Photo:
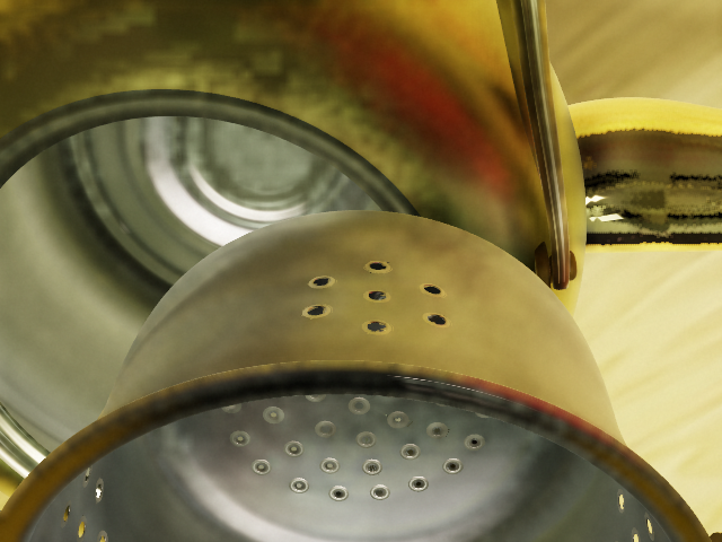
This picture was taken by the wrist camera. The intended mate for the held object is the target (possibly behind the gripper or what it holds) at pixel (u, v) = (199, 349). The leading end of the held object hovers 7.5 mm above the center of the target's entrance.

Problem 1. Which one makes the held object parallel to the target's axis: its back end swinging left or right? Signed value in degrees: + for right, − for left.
1
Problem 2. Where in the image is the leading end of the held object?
[361, 403]
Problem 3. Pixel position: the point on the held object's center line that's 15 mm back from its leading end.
[359, 476]
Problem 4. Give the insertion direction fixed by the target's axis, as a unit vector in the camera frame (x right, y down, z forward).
[0.01, -0.49, 0.87]
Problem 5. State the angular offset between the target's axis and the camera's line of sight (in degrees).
36
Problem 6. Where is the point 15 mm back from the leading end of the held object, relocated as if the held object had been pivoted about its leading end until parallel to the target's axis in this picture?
[360, 476]
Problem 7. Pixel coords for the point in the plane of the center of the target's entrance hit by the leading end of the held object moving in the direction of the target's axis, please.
[362, 372]
